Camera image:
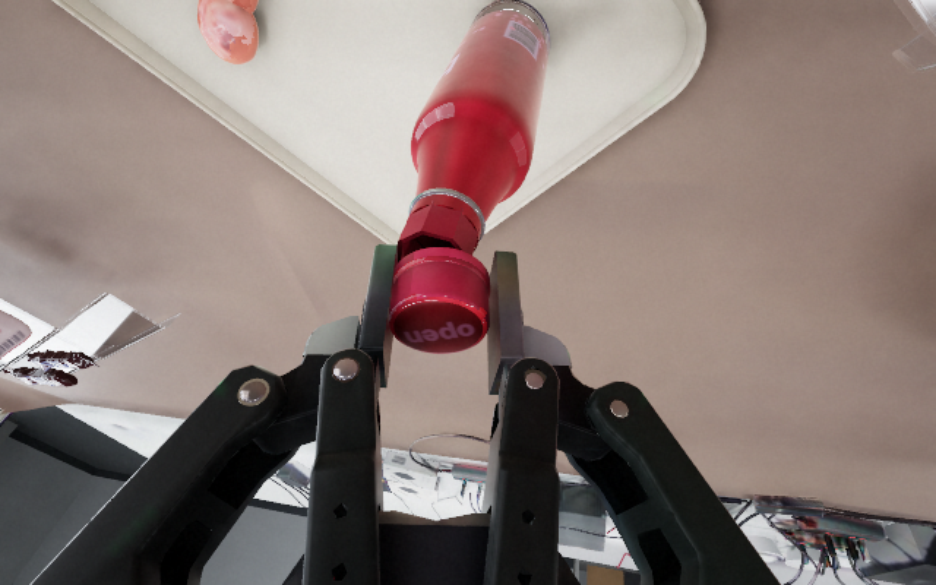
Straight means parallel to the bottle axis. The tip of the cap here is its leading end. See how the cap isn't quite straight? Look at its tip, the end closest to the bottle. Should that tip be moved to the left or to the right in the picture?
Right
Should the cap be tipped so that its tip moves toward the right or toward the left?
Its tip should move toward the right.
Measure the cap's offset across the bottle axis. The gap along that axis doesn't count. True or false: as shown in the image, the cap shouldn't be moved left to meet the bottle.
False
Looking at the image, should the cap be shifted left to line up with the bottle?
Yes
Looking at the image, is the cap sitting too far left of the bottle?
No
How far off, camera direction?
1.7 mm too far from the camera.
